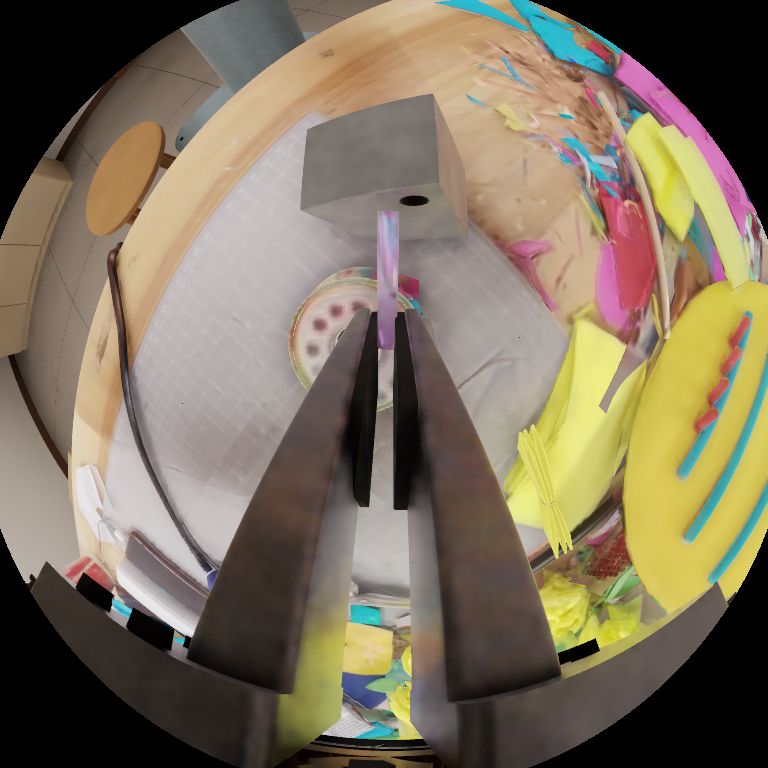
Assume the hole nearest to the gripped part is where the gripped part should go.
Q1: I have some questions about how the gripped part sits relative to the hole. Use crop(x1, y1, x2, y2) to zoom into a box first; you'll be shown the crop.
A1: crop(300, 150, 460, 310)
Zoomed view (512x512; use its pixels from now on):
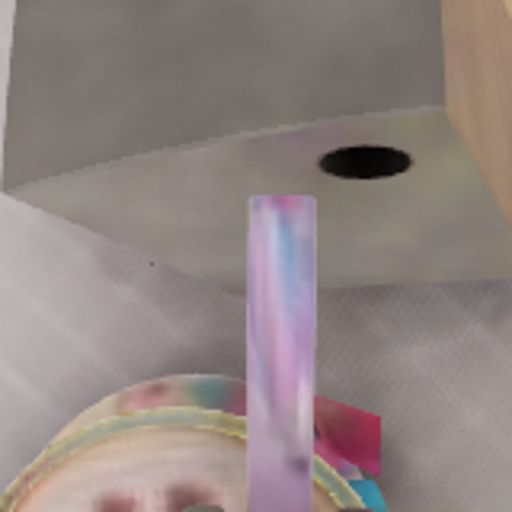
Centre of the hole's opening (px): [365, 163]
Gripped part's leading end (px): [282, 196]
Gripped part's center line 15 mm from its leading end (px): [281, 361]
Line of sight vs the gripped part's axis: 83°
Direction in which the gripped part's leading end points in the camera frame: [0.01, -0.88, -0.47]
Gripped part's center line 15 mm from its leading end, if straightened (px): [282, 359]
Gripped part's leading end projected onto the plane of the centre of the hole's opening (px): [282, 152]
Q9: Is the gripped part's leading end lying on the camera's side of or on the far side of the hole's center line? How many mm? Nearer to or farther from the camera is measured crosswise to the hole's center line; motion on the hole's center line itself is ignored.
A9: 2.6 mm to the camera's side
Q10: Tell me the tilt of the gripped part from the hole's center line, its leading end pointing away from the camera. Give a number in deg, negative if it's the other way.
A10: -14
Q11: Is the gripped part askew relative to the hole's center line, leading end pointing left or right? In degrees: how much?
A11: 1° right
